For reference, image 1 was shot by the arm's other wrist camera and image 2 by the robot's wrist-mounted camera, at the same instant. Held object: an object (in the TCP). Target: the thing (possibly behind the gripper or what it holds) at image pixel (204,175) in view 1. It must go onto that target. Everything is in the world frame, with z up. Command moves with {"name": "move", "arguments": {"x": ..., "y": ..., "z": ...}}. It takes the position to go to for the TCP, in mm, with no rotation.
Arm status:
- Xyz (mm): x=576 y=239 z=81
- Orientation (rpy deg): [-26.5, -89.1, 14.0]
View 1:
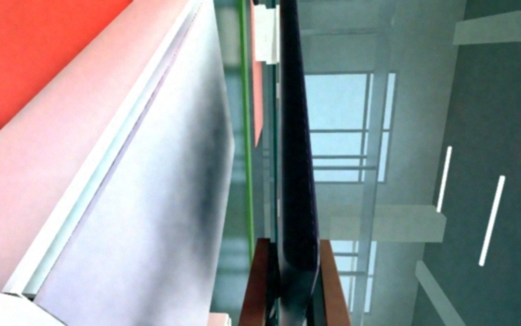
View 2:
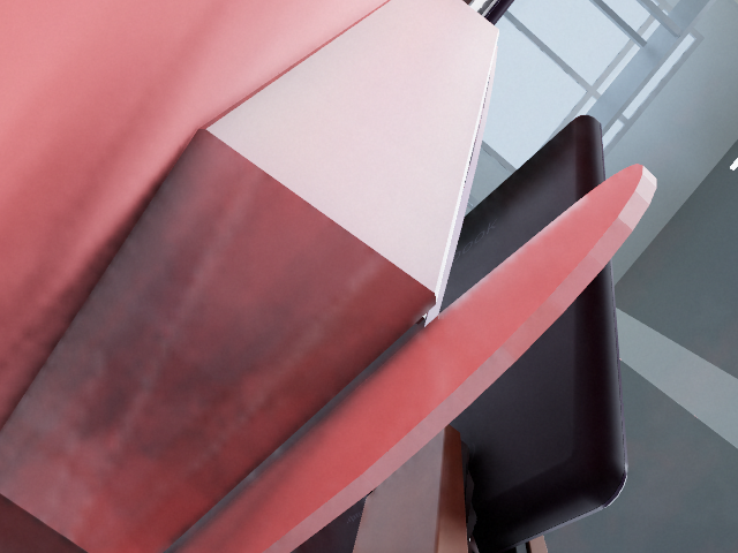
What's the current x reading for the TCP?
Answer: 576
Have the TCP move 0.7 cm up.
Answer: {"name": "move", "arguments": {"x": 576, "y": 239, "z": 88}}
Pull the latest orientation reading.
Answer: [-26.5, -89.1, 14.0]
